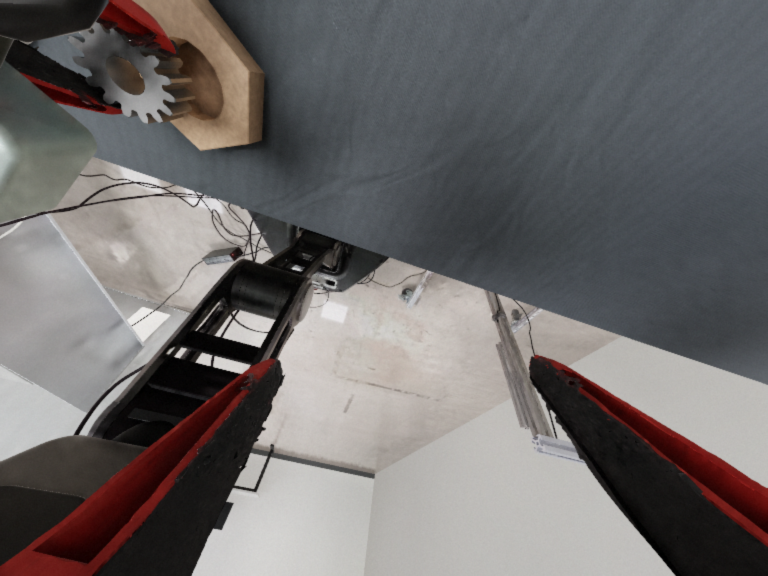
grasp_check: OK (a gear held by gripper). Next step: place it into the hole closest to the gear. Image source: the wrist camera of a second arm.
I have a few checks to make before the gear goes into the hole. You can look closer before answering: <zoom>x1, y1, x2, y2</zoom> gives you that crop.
<zoom>70, 0, 290, 220</zoom>
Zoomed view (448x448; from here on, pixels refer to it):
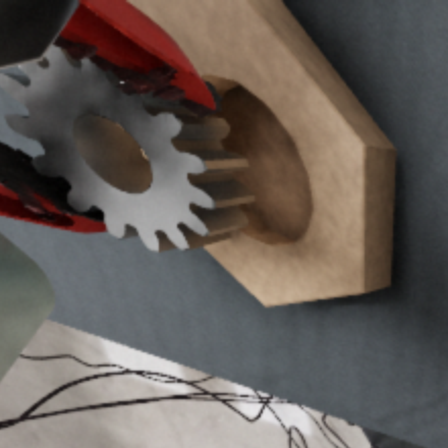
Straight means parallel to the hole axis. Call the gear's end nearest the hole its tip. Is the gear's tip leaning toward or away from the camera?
It's leaning away from the camera.
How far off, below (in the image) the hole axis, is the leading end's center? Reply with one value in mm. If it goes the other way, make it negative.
-2
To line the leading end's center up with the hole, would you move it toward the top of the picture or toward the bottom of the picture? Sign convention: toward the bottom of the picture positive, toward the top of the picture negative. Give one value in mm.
2
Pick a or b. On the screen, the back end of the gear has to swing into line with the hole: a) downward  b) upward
b
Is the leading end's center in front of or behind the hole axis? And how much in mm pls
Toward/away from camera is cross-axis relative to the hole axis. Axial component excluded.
Behind, 7 mm
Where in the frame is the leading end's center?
[170, 154]
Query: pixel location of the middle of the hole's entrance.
[247, 168]
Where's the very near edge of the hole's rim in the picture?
[307, 172]
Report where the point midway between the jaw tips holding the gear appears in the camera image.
[161, 161]
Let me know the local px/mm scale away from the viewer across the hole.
2.8
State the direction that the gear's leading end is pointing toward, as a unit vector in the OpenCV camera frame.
[-0.14, -0.69, 0.71]
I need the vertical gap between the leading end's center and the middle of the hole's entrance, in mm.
20 mm
